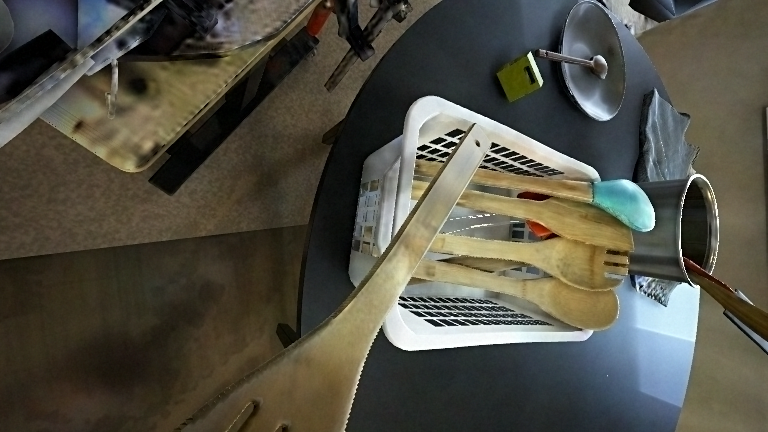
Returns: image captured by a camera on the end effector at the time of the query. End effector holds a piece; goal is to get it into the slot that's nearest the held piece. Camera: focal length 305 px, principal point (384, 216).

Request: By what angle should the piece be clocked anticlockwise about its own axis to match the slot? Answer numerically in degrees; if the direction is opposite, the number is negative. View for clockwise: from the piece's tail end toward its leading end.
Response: -8
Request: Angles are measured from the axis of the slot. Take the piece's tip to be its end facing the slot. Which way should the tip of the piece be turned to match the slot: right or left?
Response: Left
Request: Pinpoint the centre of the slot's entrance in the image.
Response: (529, 75)
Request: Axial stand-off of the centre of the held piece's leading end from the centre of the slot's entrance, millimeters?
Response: Hard to tell when looking along the axis: probably 196 to 245 mm. A look from the side would settle it.
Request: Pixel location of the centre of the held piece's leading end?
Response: (481, 134)
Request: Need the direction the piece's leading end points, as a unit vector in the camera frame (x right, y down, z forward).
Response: [0.50, -0.59, 0.63]
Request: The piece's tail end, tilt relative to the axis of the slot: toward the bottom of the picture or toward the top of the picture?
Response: down
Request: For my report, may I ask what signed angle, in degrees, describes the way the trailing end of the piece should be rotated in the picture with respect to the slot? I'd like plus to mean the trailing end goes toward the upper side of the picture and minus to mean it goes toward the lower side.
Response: +4°
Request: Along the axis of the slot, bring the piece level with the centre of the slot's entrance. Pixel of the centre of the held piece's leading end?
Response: (521, 72)
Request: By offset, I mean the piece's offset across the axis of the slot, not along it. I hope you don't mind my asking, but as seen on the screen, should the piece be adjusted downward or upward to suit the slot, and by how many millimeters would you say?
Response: Downward, 2.2 mm
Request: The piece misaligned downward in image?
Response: No
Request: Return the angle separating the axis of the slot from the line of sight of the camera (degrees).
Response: 13
